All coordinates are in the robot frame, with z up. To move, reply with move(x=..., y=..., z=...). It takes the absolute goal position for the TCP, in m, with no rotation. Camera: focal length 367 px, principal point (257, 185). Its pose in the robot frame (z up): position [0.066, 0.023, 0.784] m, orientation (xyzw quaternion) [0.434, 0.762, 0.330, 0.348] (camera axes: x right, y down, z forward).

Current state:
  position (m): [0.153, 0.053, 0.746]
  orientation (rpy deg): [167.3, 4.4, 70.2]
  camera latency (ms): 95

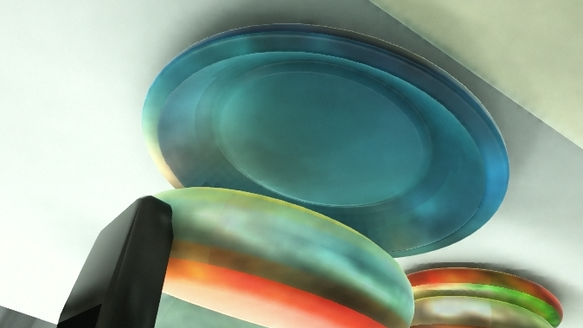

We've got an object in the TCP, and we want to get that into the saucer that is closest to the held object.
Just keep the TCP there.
move(x=0.153, y=0.053, z=0.746)
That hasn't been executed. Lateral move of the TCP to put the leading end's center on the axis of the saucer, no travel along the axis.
move(x=0.147, y=0.057, z=0.746)
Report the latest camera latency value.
95 ms
